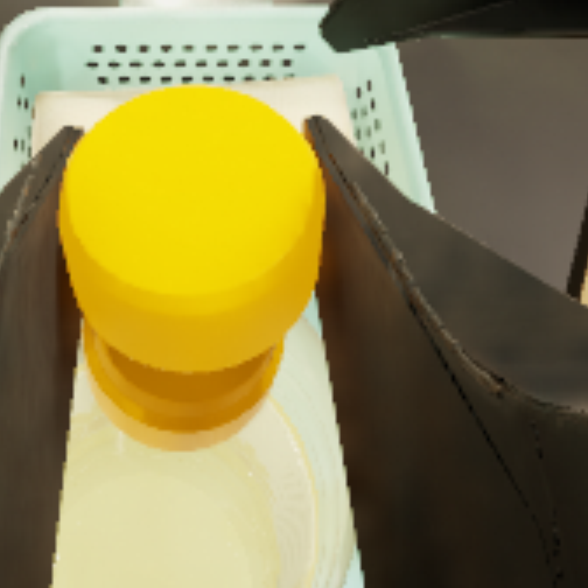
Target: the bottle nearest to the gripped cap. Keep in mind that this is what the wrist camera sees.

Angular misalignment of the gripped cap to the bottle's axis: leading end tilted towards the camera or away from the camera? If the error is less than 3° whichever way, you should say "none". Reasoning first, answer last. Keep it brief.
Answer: Leading end at (194, 251)
10 mm back along its center line: (192, 207)
If it were straight, that would be at (200, 216)
The difference has a component of 7.6 px away from the camera
At about 7.42 px/mm, that's 7.6 / 7.42 = 1.0 mm
Its top leans asin(1.0 / 10) = 6° that way, so its leading end points towards the camera
=> towards
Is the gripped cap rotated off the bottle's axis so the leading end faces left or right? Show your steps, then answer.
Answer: Leading end at (194, 251)
10 mm back along its center line: (192, 207)
If it were straight, that would be at (200, 216)
The difference has a component of 9.2 px left
At about 8.02 px/mm, that's 9.2 / 8.02 = 1.1 mm
Its top leans asin(1.1 / 10) = 6° that way, so its leading end points right
=> right
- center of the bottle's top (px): (187, 305)
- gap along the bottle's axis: 19.0 mm
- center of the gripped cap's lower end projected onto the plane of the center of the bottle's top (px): (186, 306)
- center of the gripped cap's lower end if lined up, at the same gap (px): (195, 249)
